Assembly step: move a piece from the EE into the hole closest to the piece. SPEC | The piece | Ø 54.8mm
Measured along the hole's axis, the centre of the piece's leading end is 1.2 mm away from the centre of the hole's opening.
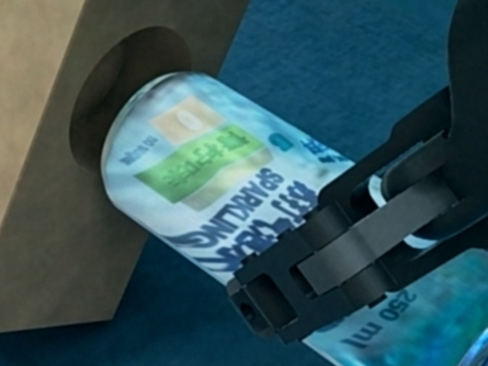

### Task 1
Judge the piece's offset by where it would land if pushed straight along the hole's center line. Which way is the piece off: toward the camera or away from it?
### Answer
Away from the camera, 18.5 mm.

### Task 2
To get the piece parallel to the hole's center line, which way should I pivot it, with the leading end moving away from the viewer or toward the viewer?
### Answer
away

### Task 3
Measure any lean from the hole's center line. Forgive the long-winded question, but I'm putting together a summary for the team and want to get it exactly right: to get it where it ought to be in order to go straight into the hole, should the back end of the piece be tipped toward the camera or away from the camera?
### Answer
Toward

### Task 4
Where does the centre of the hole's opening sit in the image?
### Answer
(131, 102)

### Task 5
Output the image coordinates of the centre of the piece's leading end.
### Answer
(150, 134)

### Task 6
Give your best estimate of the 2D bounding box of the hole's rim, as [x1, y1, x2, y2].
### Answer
[68, 26, 191, 174]

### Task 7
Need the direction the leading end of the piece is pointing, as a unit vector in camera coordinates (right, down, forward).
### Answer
[-0.60, -0.54, 0.58]

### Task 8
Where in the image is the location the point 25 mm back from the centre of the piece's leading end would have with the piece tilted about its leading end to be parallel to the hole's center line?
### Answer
(200, 167)

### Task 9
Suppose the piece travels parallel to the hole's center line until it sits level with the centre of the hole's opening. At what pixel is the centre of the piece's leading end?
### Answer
(148, 133)

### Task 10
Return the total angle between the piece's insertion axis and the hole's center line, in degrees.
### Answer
2°
